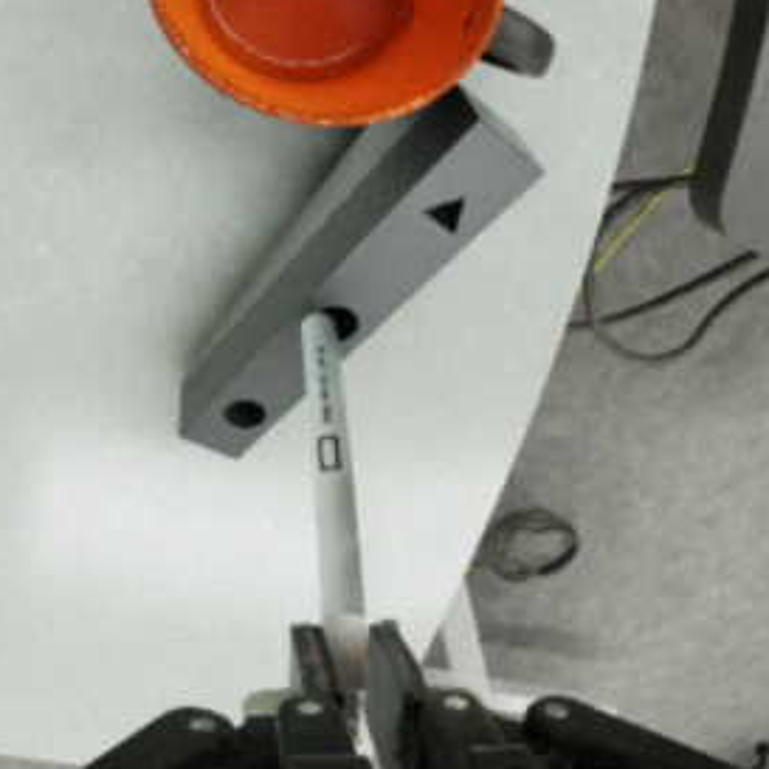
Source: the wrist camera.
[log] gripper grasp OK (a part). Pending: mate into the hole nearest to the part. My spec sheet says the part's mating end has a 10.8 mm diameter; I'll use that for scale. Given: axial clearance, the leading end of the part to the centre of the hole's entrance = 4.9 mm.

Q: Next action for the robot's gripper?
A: Tilt the part's back end 2° toward the camera, pivoting on its leading end. Shift the part 5.2 mm right and 5.7 mm away from the camera. Then push it straight in.
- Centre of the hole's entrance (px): (334, 325)
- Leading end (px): (318, 324)
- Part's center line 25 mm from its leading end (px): (324, 383)
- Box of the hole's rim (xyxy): [310, 306, 358, 342]
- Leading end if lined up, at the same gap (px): (336, 335)
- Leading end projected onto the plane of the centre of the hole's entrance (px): (316, 313)
